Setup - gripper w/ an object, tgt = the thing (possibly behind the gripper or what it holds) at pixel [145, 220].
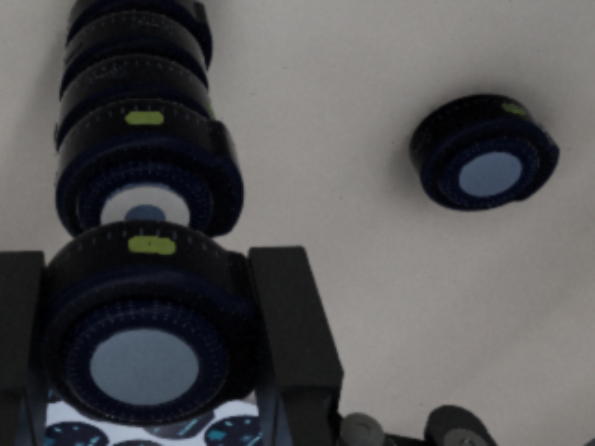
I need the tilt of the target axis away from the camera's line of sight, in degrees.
47

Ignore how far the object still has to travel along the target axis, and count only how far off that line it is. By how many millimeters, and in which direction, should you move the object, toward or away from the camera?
1 mm away from the camera

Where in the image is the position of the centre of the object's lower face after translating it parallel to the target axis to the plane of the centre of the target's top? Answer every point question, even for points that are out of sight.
(144,215)

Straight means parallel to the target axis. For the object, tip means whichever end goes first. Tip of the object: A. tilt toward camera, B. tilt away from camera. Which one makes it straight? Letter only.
A

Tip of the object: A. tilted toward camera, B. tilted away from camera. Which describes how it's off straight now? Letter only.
B

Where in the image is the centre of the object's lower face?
(148,298)
